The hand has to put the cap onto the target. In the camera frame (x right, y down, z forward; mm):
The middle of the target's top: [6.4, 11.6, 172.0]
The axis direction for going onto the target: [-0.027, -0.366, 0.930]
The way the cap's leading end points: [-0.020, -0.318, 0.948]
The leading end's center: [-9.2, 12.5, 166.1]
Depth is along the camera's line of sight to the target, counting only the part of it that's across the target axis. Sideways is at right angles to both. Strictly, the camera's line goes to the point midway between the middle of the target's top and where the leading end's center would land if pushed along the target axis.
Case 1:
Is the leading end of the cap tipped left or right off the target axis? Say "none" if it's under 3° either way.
none
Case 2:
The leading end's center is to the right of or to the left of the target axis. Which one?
Left
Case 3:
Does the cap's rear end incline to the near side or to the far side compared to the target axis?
Near side
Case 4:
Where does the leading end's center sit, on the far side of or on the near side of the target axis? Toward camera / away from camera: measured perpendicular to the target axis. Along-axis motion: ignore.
Near side
